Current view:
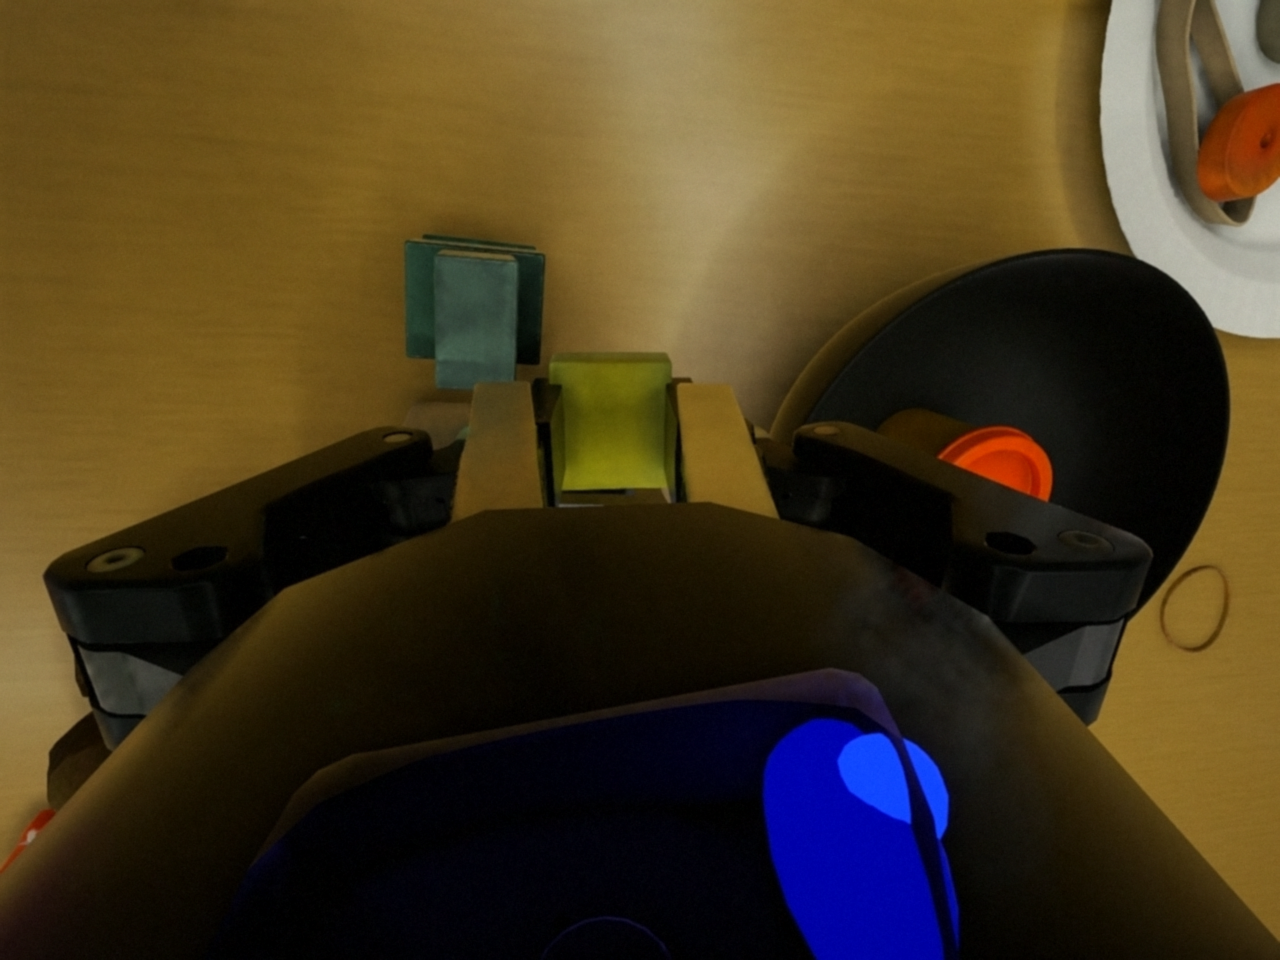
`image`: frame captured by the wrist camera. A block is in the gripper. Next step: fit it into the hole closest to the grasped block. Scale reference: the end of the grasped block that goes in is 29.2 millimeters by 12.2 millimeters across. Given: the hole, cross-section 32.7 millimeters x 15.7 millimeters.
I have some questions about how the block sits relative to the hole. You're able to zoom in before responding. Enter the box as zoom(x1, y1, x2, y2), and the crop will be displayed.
zoom(410, 250, 750, 590)
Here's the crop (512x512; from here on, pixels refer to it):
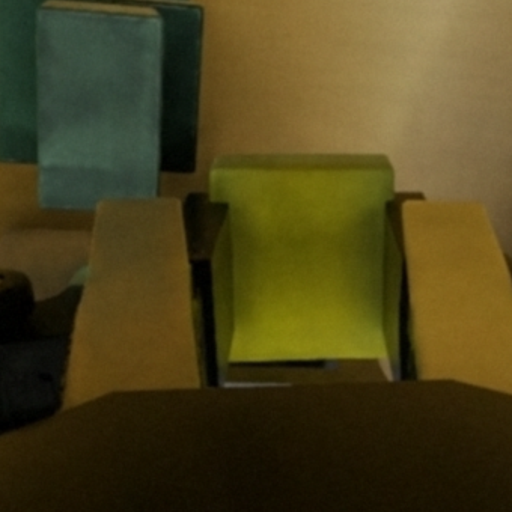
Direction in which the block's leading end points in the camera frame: [0.00, 0.93, 0.36]
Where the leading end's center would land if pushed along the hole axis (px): [301, 375]
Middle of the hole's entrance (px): [245, 350]
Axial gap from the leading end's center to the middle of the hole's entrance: 4.7 mm
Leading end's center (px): [303, 350]
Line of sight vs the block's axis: 69°
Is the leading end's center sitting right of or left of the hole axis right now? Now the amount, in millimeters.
Right, 10.2 mm
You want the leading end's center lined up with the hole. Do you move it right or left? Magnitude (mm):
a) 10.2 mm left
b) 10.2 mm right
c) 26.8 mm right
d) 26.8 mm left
a
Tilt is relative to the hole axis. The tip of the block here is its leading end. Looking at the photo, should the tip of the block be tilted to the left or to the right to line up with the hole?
To the left.
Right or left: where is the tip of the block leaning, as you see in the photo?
right
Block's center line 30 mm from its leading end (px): [301, 176]
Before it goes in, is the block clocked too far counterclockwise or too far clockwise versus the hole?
clockwise
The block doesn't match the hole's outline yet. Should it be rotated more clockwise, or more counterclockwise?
It should be rotated more counterclockwise.
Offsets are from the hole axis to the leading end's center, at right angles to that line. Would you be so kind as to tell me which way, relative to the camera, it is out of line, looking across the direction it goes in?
Toward the camera
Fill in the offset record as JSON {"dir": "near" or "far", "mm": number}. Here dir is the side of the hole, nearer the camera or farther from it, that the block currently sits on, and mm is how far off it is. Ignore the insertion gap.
{"dir": "near", "mm": 10.1}
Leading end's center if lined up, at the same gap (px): [247, 325]
